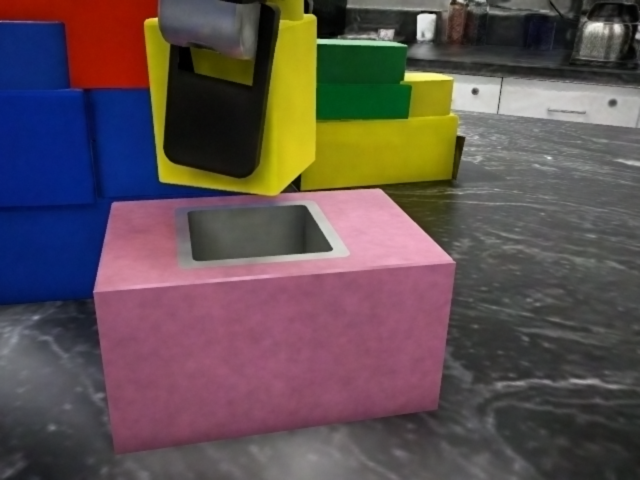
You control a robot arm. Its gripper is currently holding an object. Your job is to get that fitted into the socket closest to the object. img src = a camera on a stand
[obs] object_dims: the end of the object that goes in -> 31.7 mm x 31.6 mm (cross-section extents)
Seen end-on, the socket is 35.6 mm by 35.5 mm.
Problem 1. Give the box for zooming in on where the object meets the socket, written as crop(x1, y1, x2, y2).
crop(100, 60, 370, 330)
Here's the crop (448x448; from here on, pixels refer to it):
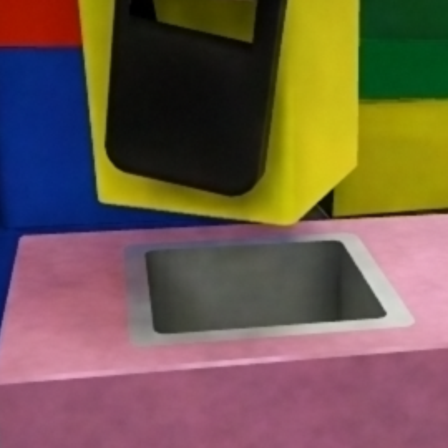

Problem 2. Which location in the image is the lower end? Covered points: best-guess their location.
x=234, y=182

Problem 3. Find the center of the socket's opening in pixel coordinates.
x=258, y=281

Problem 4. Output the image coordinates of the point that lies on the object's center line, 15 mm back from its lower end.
x=230, y=88

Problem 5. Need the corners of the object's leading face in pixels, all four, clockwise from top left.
x=93, y=202, x=188, y=146, x=359, y=164, x=292, y=227

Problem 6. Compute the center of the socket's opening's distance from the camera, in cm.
16.9 cm

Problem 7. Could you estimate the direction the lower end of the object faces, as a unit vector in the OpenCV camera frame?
[-0.01, 0.91, 0.42]

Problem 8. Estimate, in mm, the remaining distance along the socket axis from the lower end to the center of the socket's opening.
17 mm

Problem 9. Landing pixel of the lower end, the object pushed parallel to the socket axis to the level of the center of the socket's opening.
x=237, y=281

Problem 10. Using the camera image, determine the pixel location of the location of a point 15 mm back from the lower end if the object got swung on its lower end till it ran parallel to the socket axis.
x=232, y=87

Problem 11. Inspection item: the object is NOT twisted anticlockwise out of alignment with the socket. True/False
True

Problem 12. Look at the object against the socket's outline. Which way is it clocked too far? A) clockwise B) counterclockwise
A

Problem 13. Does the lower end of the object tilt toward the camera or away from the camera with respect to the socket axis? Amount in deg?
1° away

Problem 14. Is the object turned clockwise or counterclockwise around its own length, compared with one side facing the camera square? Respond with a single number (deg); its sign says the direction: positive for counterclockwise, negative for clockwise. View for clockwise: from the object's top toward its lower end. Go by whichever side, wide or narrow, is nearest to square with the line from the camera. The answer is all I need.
-25

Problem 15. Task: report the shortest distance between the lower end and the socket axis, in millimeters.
4
